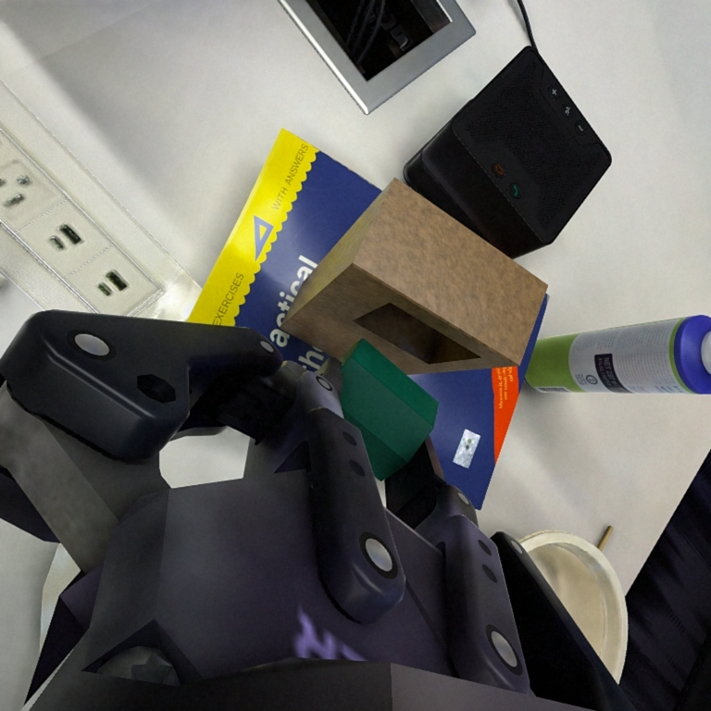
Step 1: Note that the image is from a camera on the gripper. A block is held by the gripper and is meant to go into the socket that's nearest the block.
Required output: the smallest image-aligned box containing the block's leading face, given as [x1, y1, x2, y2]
[354, 336, 441, 403]
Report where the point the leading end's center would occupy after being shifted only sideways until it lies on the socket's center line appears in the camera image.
(397, 370)
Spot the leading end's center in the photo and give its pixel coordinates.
(396, 371)
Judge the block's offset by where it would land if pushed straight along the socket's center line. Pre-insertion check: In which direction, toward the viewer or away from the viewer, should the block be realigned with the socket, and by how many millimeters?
Toward the viewer, 3.6 mm
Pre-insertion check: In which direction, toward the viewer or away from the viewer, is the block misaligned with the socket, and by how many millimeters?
Away from the viewer, 3.6 mm
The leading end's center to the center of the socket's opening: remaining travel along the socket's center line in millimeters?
14.8 mm
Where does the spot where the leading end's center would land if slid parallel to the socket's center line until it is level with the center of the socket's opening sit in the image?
(409, 340)
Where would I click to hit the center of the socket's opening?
(411, 337)
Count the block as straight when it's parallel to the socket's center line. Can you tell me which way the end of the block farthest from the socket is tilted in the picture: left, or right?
Left
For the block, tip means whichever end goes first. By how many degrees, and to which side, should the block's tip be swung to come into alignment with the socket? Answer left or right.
14.3 degrees, left
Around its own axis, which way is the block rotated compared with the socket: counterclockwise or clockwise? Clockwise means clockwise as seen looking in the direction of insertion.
Counterclockwise
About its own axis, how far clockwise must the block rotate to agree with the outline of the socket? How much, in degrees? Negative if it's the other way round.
7.7
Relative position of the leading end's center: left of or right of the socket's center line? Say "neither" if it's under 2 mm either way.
neither
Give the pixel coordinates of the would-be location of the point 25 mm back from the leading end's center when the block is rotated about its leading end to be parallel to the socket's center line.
(371, 428)
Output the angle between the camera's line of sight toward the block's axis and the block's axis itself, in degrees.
76.9°
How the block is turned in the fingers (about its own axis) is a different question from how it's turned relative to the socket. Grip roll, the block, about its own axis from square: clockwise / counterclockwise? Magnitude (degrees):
Counterclockwise, 3.2°
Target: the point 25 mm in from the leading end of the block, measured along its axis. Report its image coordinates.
(357, 420)
